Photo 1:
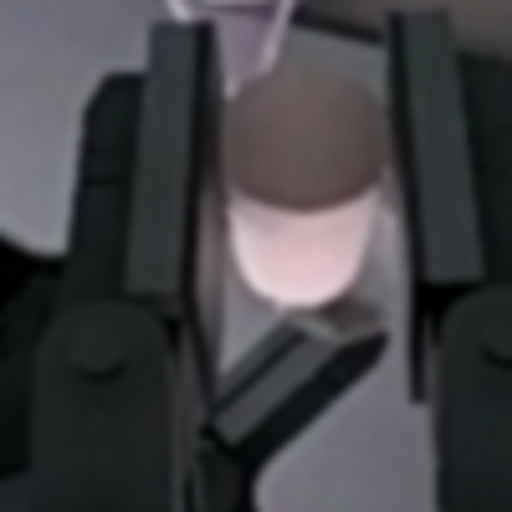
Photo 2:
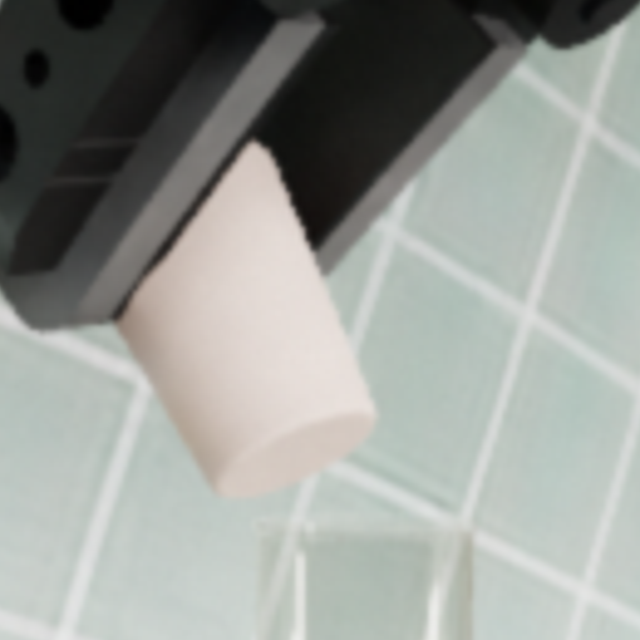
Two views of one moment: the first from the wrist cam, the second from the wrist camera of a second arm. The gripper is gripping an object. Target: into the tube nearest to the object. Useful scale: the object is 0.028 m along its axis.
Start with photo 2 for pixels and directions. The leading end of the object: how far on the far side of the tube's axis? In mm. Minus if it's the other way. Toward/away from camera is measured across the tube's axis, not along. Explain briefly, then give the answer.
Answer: Leading end at [296, 457], tube at [364, 519]
Gap along the axis ≈ 5.5 mm
Pushed straight in, it lands at [296, 521]
Its miss has a component of 1.8 px to the near side
Scale that way ≈ 0.6 px/mm
Offset = 1.8 / 0.6 = 3.0 mm
Answer: -3.0
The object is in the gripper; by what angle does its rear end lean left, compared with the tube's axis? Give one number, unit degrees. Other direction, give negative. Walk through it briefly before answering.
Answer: Leading end at [296, 457]
20 mm back along its center line: [202, 266]
If it were straight, that would be at [299, 226]
The difference has a component of 100.4 px left
At about 11.68 px/mm, that's 100.4 / 11.68 = 8.6 mm
Its rear end leans asin(8.6 / 20) = 25° that way, so its leading end points right
Answer: 25
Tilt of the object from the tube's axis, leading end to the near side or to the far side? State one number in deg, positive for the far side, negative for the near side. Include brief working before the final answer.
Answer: If it were straight, the object would be seen about 89° from end-on
It's seen about 107° from end-on
Its rear end leans 107 - 89 = 18° to the far side, so its leading end points to the near side
Answer: -18
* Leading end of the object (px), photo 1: [299, 250]
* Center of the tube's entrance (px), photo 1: [342, 266]
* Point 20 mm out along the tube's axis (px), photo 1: [365, 278]
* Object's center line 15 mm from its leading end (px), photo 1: [301, 191]
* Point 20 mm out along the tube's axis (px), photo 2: [368, 293]
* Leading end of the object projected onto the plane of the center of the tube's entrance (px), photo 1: [295, 248]
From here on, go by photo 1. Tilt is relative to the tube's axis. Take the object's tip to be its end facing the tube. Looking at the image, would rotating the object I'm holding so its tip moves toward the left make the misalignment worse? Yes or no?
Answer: No
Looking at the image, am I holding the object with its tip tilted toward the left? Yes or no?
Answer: No
